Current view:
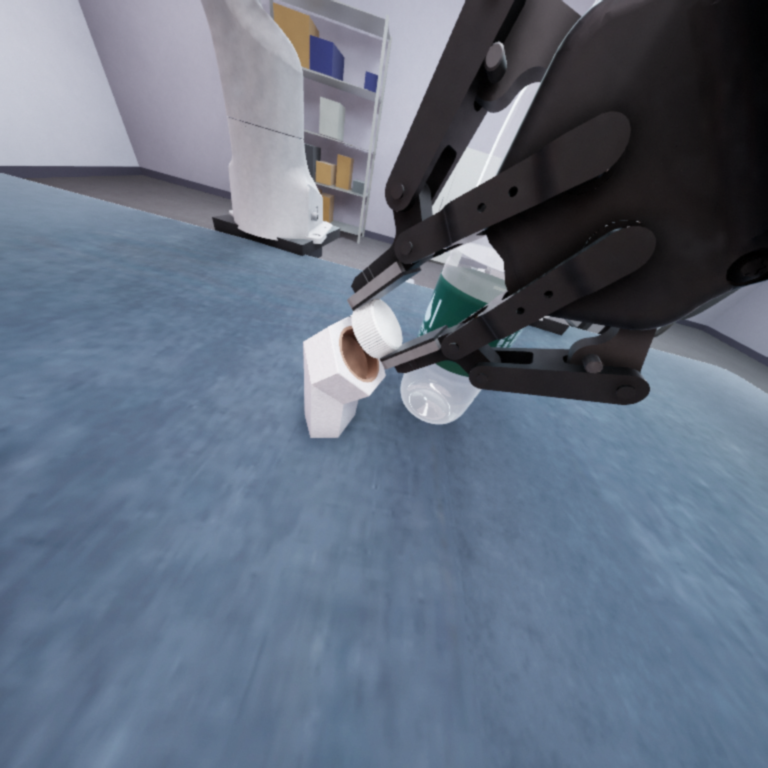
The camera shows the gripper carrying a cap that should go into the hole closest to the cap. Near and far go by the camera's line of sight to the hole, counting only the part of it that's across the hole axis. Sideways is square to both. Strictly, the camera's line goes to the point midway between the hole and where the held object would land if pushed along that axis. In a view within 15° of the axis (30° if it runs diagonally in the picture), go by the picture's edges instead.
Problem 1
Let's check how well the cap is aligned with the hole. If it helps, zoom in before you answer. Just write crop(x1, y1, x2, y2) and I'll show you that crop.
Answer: crop(270, 280, 430, 440)
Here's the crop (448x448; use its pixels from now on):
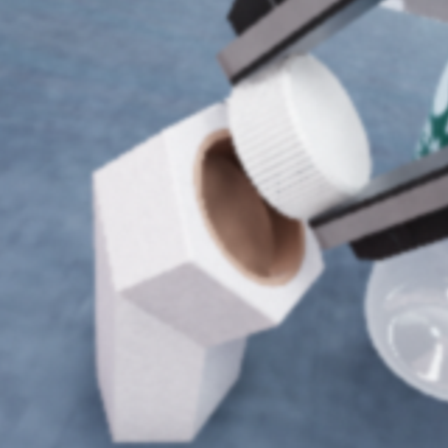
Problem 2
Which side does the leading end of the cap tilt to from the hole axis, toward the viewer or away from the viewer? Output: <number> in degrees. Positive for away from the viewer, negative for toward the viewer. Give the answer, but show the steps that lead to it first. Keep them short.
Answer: If it were straight, the cap would be seen about 59° from end-on
It's seen about 62° from end-on
Its back end leans 62 - 59 = 3° away from the viewer, so its leading end points toward the viewer
Answer: -3
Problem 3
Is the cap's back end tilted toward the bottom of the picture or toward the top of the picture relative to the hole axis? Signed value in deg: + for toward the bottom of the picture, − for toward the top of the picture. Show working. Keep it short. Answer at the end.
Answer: Leading end at (278, 150)
10 mm back along its center line: (317, 130)
If it were straight, that would be at (316, 131)
The difference has a component of 0.7 px toward the top of the picture
At about 5.08 px/mm, that's 0.7 / 5.08 = 0.1 mm
Its back end leans asin(0.1 / 10) = 1° that way, so its leading end points toward the bottom of the picture
Answer: -1
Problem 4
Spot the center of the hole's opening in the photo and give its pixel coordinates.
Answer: (254, 207)
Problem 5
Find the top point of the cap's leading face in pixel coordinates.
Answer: (244, 81)
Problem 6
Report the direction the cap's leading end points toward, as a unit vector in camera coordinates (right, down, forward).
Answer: [-0.81, 0.31, 0.49]
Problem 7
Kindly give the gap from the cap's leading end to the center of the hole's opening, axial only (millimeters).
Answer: 11.8 mm
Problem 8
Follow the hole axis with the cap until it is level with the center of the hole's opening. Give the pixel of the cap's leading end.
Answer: (236, 171)
